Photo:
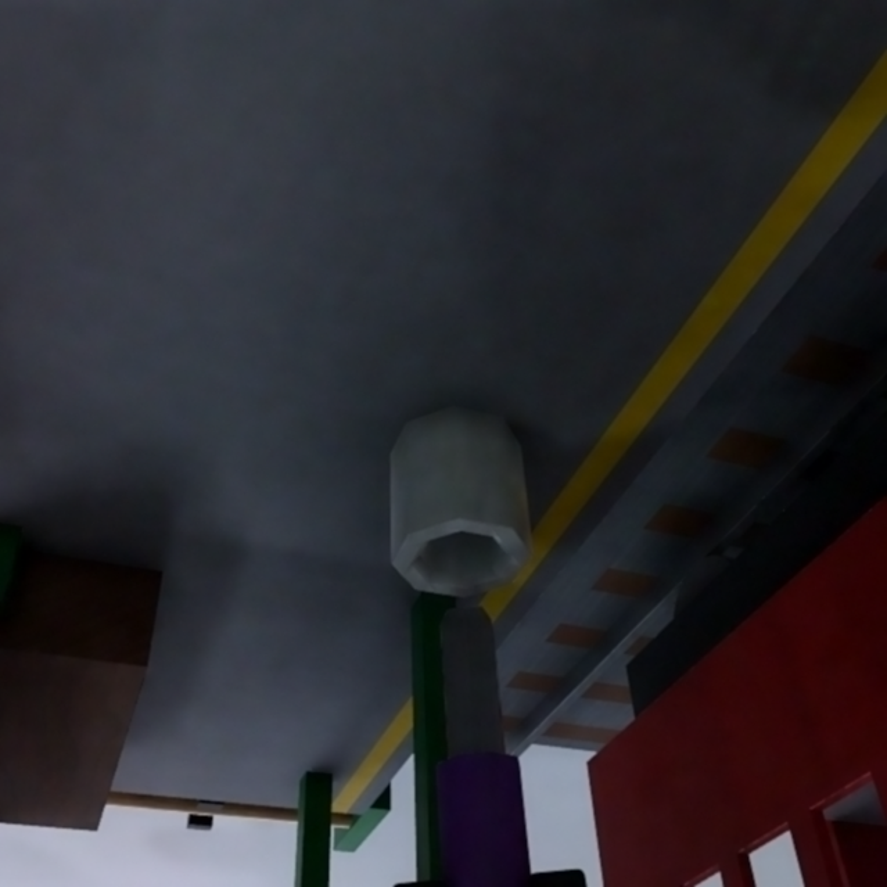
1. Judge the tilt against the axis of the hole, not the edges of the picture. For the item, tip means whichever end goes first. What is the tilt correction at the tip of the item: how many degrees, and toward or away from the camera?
5° away from the camera
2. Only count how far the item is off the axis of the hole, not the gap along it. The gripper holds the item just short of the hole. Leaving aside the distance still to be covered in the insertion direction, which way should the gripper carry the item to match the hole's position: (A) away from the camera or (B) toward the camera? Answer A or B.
A
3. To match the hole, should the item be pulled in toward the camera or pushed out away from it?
Pushed out
